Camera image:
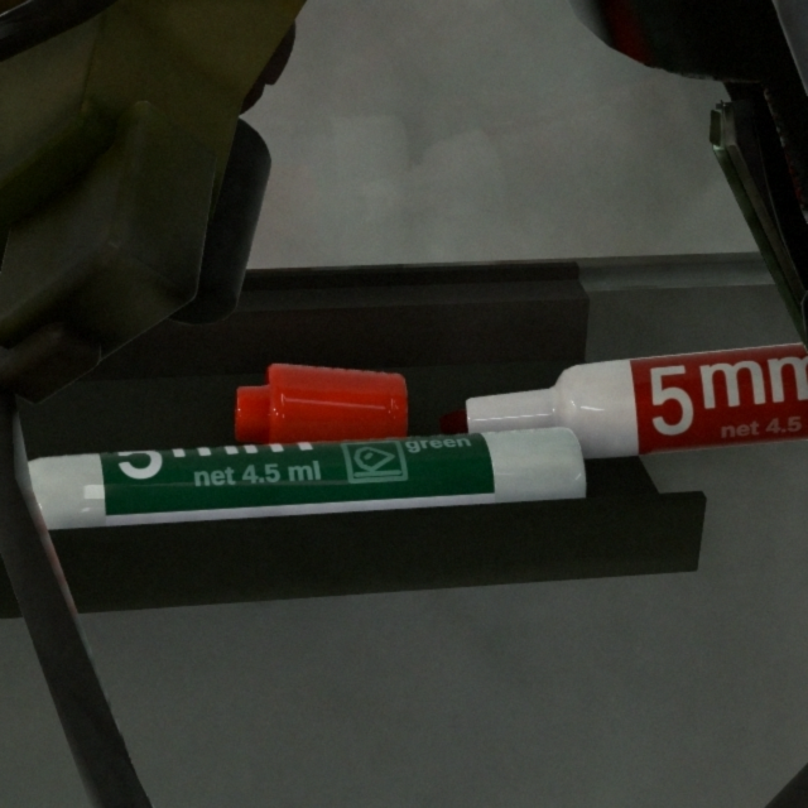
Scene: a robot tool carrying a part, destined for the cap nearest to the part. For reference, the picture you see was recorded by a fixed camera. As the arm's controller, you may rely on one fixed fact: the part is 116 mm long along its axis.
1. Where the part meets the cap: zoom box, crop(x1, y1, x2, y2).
crop(340, 270, 650, 580)
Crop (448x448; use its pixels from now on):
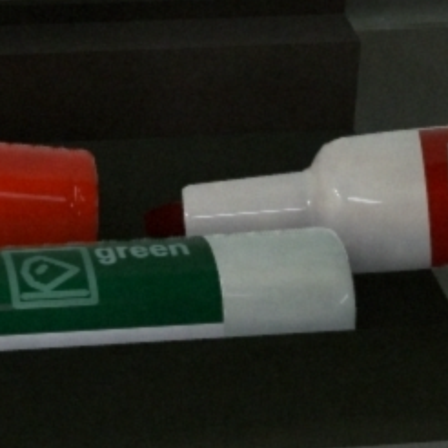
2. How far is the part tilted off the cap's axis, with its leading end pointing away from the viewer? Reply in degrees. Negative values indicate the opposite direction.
11
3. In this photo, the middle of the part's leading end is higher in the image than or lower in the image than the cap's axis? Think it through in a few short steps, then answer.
Leading end at [145, 224], cap at [89, 212]
Gap along the axis ≈ 7.4 mm
Pushed straight in, it lands at [87, 223]
Its miss has a component of 10.8 px toward the bottom of the picture
Scale that way ≈ 8.03 px/mm
Offset = 10.8 / 8.03 = 1.3 mm
Answer: lower
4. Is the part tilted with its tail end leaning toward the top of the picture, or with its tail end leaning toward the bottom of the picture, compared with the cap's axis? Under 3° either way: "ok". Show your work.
Leading end at [145, 224]
30 mm back along its center line: [383, 201]
If it were straight, that would be at [378, 228]
The difference has a component of 26.1 px toward the top of the picture
At about 7.96 px/mm, that's 26.1 / 7.96 = 3.3 mm
Its tail end leans asin(3.3 / 30) = 6° that way, so its leading end points toward the bottom of the picture
Answer: up
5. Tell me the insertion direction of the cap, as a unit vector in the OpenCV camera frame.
[-0.99, -0.02, -0.14]
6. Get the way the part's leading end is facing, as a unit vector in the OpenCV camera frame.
[-0.99, 0.09, 0.05]
